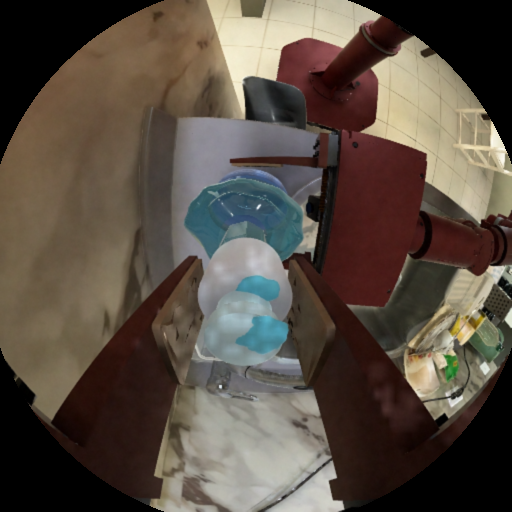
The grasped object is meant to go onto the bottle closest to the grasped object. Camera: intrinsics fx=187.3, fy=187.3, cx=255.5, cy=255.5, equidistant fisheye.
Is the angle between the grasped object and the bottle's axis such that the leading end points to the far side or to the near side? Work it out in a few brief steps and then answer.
If it were straight, the grasped object would be seen about 33° from end-on
It's seen about 26° from end-on
Its rear end leans 33 - 26 = 7° to the near side, so its leading end points to the far side
=> Far side
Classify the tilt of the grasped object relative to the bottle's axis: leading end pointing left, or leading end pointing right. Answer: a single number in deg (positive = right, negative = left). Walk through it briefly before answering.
Leading end at (245, 273)
30 mm back along its center line: (244, 322)
If it were straight, that would be at (240, 330)
The difference has a component of 2.4 px right
At about 3.58 px/mm, that's 2.4 / 3.58 = 0.7 mm
Its rear end leans asin(0.7 / 30) = 1° that way, so its leading end points left
=> -1
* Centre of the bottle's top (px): (242, 259)
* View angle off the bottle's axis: 29°
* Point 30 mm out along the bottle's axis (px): (235, 302)
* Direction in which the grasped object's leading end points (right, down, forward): [-0.03, -0.36, 0.93]
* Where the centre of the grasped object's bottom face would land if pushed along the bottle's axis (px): (247, 260)
